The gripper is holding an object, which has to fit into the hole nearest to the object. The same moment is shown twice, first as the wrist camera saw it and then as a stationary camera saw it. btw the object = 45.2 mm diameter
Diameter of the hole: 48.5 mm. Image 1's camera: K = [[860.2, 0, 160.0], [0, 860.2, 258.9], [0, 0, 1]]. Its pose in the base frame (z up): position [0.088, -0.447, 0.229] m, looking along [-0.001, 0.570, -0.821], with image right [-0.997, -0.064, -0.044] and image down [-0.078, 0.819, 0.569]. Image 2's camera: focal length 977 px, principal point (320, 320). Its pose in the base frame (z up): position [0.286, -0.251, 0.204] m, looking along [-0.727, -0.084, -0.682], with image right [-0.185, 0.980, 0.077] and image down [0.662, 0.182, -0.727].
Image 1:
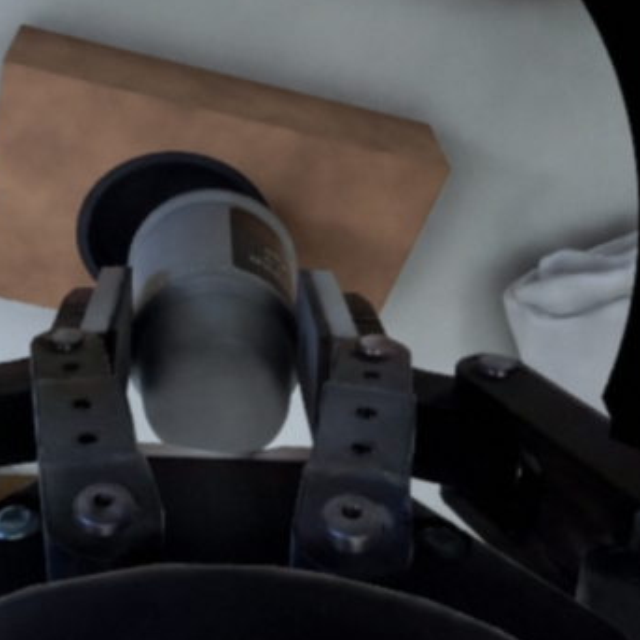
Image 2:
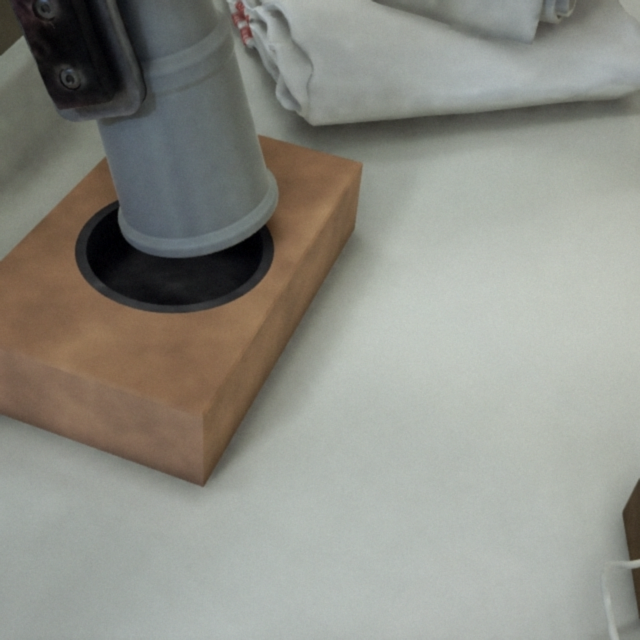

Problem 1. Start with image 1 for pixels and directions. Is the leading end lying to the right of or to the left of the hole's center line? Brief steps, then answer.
Leading end at (211, 267), hole at (175, 239)
Gap along the axis ≈ 6.1 mm
Pushed straight in, it lands at (211, 254)
Its miss has a component of 36.8 px right
Scale that way ≈ 3.63 px/mm
Offset = 36.8 / 3.63 = 10.1 mm
Final answer: Right

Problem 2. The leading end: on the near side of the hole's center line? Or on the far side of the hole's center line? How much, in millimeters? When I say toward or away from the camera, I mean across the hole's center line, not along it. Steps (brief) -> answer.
Image 1: leading end at (211, 267), hole at (175, 239)
Image 2: leading end at (199, 209), hole at (175, 246)
Let g be the gap along the axis, d the offset away from image 1's camera, and s the offset to the right in image 1
s ≈ 10.1 mm
In image 1 it looks 6.9 mm out along the axis: 0.55 g + 0.83 d - 0.03 s = 6.9
In image 2 it looks 10.2 mm out along the axis: 0.78 g - 0.15 d + 0.61 s = 10.2
Solving: g = 6.1 mm, d = 4.7 mm
Final answer: Far side, 4.7 mm

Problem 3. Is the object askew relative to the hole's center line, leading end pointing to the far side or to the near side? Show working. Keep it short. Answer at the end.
If it were straight, the object would be seen about 35° from end-on
It's seen about 22° from end-on
Its tail end leans 35 - 22 = 13° to the near side, so its leading end points to the far side
Final answer: Far side

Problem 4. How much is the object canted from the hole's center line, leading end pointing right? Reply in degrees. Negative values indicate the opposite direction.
0
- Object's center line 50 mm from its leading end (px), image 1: (214, 354)
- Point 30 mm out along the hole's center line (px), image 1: (171, 306)
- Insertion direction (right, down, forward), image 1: [0.04, -0.57, 0.82]
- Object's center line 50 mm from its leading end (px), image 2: (153, 43)
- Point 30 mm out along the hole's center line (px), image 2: (173, 154)
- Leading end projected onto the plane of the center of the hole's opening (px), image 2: (200, 226)
